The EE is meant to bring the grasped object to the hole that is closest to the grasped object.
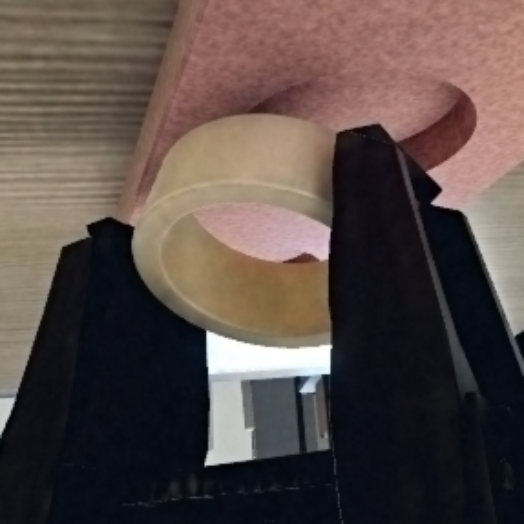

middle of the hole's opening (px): [354, 140]
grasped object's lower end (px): [277, 202]
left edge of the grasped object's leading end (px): [163, 199]
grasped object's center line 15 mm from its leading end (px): [261, 276]
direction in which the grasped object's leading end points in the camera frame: [0.13, -0.62, 0.78]
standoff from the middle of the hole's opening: 11.7 mm
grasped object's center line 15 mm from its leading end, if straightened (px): [284, 291]
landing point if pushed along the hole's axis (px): [272, 142]

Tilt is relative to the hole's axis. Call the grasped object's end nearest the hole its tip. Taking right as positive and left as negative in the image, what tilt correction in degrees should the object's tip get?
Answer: -11°

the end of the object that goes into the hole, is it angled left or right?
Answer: right

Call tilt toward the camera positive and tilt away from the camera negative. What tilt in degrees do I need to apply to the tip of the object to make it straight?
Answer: +20°

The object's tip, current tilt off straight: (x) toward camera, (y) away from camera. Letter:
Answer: y

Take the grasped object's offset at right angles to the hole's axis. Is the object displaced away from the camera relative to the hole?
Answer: No
